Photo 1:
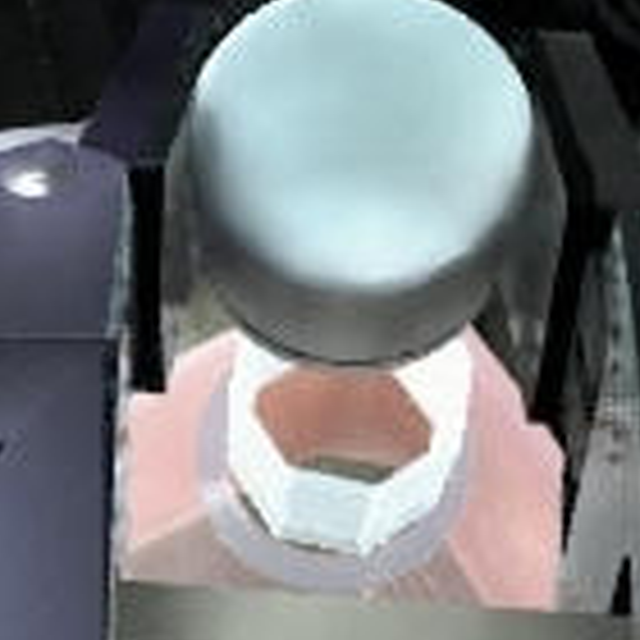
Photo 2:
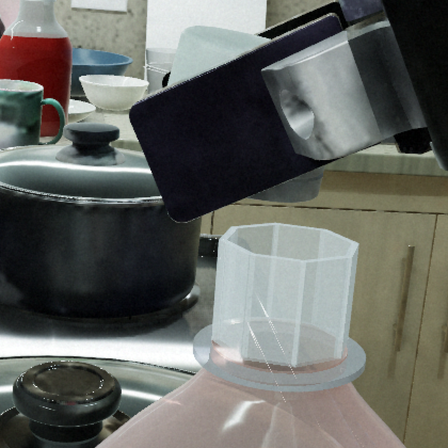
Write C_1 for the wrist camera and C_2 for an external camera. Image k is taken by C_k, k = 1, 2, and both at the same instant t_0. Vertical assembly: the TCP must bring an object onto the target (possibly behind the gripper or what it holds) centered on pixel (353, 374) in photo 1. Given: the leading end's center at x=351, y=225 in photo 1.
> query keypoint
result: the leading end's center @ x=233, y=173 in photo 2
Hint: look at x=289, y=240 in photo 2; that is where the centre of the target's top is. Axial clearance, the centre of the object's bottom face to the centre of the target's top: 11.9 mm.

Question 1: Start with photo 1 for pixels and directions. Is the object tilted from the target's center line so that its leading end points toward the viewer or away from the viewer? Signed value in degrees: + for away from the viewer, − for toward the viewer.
10
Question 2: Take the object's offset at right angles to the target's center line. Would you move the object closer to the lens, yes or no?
Yes
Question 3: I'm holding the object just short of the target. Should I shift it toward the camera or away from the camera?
I should shift it toward the camera.
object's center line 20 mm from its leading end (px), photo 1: x=362, y=144
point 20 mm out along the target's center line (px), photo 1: x=371, y=287
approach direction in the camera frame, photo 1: [-0.06, 0.57, 0.82]
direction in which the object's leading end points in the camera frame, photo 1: [-0.02, 0.42, 0.91]
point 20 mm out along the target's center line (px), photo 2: x=300, y=134
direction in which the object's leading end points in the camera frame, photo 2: [-0.25, 0.90, 0.34]
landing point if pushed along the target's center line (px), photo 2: x=228, y=236
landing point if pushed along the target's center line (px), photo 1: x=343, y=279
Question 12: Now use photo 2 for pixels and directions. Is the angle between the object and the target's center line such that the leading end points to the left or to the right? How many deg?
left, 10°
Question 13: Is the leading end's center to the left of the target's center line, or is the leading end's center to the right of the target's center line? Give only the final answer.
left
